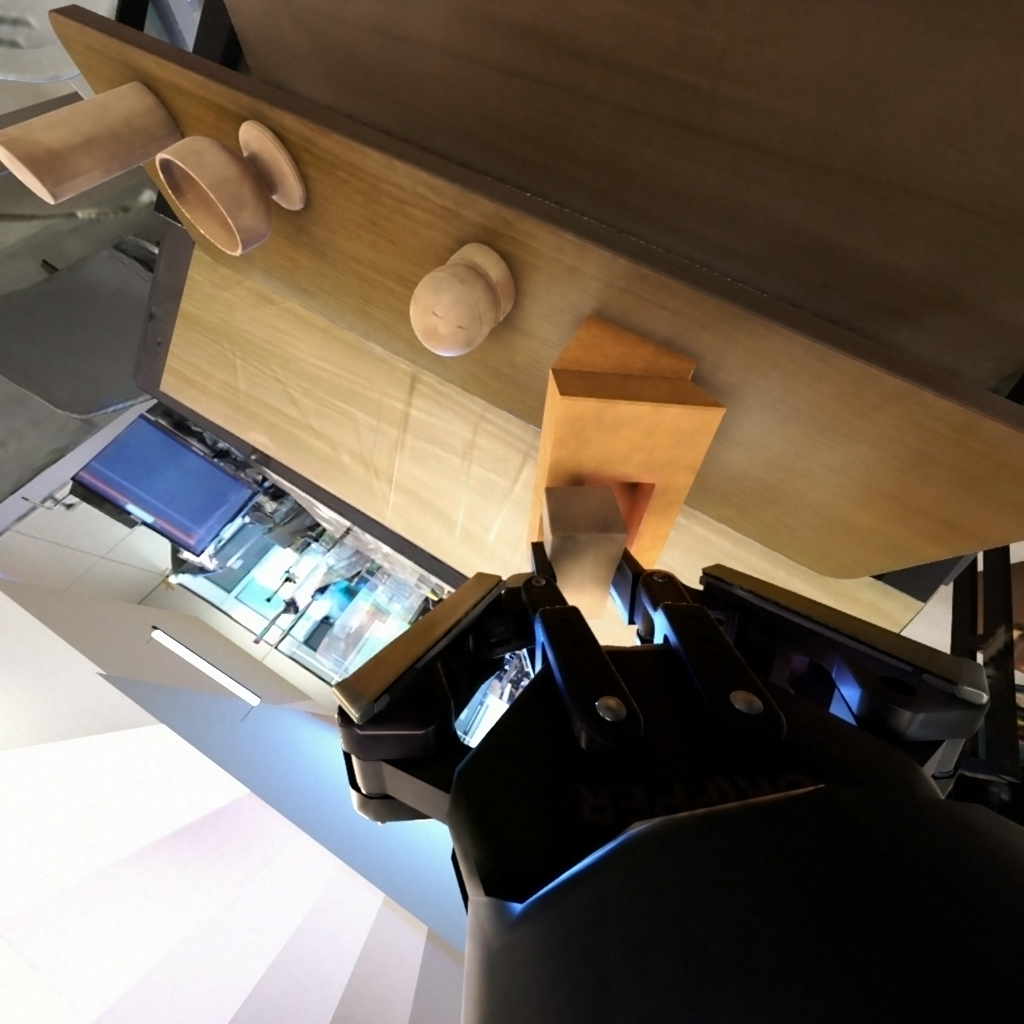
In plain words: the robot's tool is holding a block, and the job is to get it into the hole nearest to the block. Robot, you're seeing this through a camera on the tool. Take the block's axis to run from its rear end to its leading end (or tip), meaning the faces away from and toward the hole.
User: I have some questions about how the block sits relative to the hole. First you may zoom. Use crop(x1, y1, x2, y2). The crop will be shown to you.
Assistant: crop(430, 400, 680, 650)
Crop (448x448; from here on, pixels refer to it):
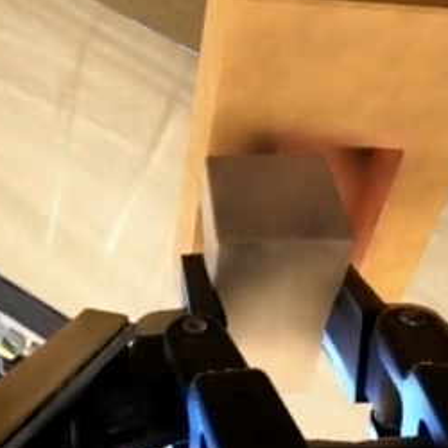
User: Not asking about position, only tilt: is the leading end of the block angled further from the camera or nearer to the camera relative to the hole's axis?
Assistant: Nearer
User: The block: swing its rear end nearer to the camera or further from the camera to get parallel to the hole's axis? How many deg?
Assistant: Nearer, 6 degrees
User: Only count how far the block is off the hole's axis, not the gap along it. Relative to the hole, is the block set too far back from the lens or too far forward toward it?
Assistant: Too far forward toward the lens, 16.4 mm.
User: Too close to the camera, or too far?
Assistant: Too close.
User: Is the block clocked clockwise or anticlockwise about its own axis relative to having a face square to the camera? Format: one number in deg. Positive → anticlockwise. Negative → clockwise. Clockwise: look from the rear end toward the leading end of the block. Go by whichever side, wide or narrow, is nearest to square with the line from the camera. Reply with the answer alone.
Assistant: -14
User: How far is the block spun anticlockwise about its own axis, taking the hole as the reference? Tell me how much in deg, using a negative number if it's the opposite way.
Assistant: 5
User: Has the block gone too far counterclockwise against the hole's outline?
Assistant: Yes
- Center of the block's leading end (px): (251, 241)
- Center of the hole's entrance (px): (313, 239)
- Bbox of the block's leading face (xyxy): [192, 151, 325, 311]
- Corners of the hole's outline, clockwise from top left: (279, 141), (405, 149), (340, 317), (238, 313)
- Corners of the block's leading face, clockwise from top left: (204, 154), (325, 151), (288, 308), (192, 311)
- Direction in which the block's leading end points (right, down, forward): [-0.03, -0.68, 0.73]
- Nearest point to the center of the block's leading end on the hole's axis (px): (323, 267)
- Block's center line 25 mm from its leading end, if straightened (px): (266, 309)
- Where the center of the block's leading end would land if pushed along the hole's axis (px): (245, 213)
